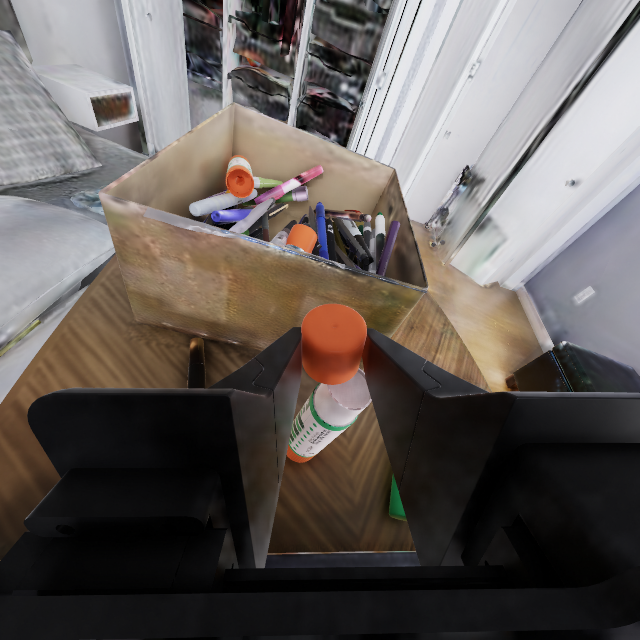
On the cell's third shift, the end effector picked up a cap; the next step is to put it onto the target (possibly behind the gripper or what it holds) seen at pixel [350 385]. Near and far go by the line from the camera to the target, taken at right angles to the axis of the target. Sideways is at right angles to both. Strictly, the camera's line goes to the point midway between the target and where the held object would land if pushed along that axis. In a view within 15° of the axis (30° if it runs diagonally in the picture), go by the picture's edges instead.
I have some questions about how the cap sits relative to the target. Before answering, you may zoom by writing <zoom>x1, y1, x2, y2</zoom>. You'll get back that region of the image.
<zoom>230, 270, 410, 450</zoom>
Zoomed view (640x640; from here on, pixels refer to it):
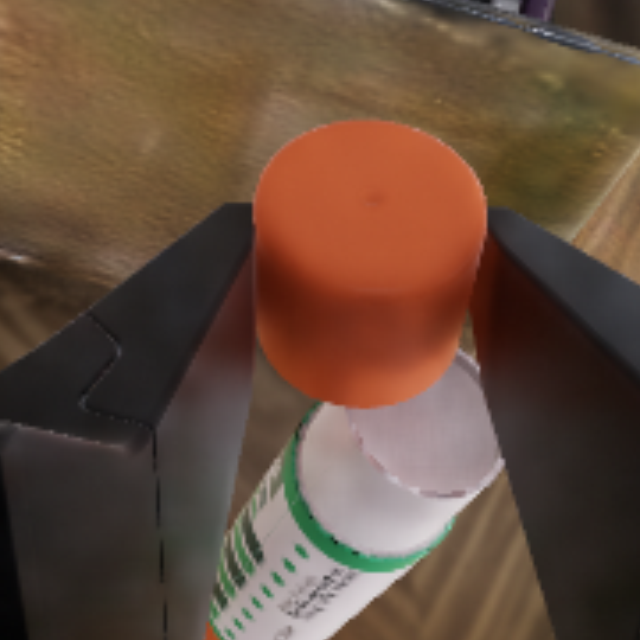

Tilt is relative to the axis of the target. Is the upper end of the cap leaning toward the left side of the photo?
Yes

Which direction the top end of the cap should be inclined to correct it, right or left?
It should be inclined to the right.
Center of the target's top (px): (428, 411)
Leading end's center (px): (358, 316)
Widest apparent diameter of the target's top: 183 px
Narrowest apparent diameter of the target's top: 146 px
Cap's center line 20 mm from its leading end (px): (369, 215)
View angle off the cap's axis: 34°
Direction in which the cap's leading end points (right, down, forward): [-0.03, 0.67, 0.75]
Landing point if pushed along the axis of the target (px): (340, 344)
